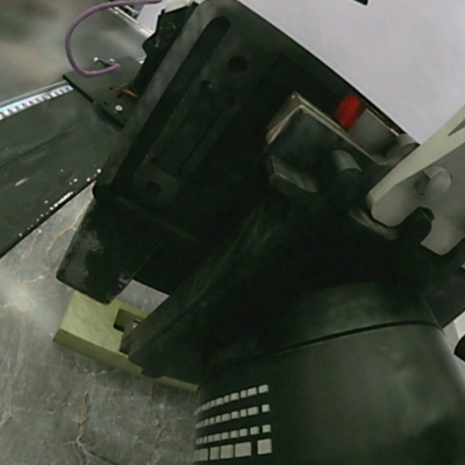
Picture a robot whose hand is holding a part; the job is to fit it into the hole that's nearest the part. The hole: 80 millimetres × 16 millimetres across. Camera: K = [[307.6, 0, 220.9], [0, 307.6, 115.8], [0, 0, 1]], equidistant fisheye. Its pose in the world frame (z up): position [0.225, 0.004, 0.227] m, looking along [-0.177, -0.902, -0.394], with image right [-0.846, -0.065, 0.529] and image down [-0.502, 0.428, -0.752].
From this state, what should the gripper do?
Tilt the part's back end 5° down in the image and 8° closer to the camera, pivoting on its leading end. Shift the part 27.7 mm down in the image and 10.4 mm closer to the camera. Then push it straight in.
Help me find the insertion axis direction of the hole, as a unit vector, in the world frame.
[0.00, 0.00, -1.00]
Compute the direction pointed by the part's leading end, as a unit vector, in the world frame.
[0.01, 0.16, -0.99]
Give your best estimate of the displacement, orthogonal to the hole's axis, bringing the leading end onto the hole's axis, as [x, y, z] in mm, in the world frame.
[-16.6, 24.5, 0.0]
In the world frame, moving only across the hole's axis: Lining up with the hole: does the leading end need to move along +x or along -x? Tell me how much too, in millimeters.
-x, 16.6 mm
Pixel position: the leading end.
[169, 289]
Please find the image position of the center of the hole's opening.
[172, 339]
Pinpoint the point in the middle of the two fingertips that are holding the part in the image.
[232, 207]
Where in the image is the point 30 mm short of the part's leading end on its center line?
[192, 263]
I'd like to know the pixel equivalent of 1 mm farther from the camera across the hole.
1.3
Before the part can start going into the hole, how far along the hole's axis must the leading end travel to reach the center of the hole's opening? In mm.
21.0 mm
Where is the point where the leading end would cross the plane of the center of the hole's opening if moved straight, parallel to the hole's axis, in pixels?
[156, 301]
